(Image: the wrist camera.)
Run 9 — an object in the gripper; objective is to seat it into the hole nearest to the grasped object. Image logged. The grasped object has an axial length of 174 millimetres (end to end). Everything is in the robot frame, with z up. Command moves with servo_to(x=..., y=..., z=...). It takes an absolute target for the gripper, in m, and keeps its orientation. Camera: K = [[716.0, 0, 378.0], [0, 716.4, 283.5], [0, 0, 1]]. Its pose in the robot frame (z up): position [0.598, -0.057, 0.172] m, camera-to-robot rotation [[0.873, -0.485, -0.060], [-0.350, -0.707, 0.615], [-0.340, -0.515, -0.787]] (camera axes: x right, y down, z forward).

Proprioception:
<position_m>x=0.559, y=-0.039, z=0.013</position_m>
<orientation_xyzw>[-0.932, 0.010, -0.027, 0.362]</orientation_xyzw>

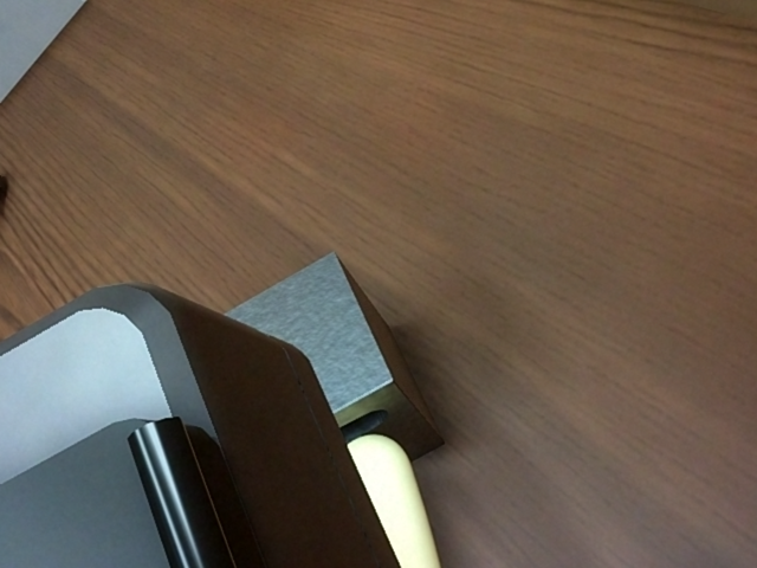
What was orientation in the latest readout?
[-0.932, 0.010, -0.027, 0.362]
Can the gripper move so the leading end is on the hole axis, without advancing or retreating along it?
servo_to(x=0.559, y=-0.039, z=0.020)
